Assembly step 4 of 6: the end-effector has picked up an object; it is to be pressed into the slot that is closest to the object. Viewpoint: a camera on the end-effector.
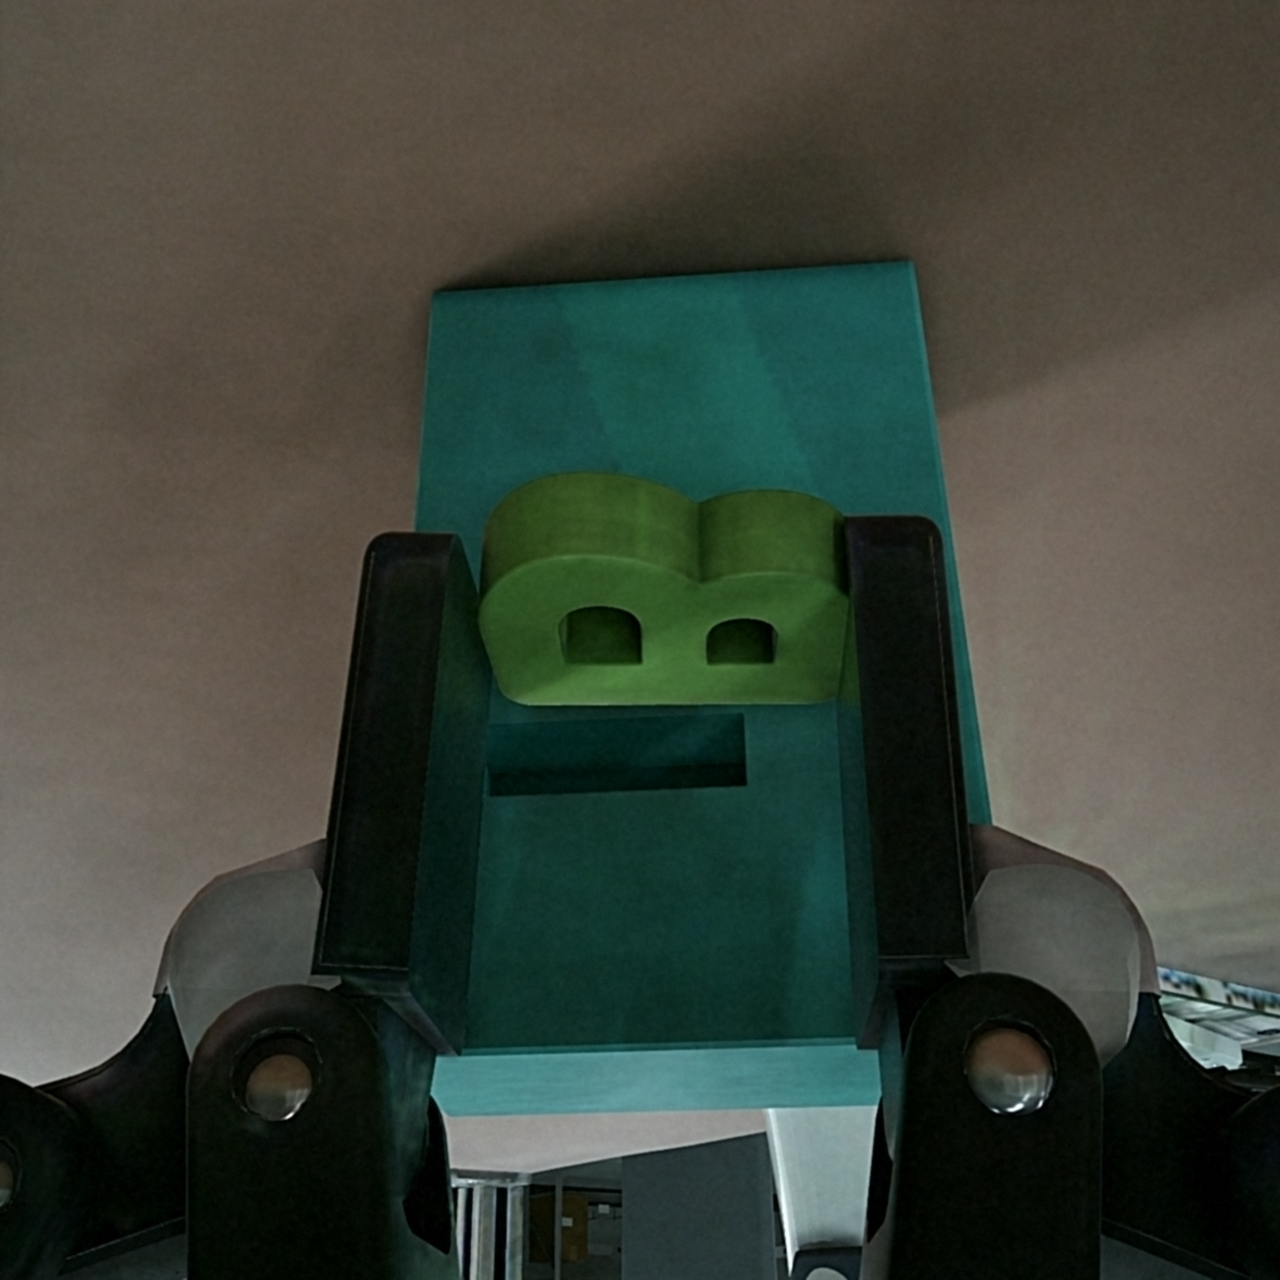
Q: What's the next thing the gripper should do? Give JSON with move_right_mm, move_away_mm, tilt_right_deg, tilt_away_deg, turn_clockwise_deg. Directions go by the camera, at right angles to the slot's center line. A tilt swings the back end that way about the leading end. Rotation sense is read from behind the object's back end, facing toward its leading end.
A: {"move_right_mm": -8.5, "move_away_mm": 6.0, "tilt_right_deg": -4, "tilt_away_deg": -1, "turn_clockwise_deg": -1}
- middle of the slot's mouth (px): (605, 754)
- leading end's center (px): (671, 666)
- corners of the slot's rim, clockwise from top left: (467, 725), (743, 712), (747, 785), (464, 797)
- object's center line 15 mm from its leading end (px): (671, 580)
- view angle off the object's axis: 28°
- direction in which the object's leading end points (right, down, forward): [0.02, 0.49, 0.87]
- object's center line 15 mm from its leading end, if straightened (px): (660, 585)
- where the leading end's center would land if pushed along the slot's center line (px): (688, 788)
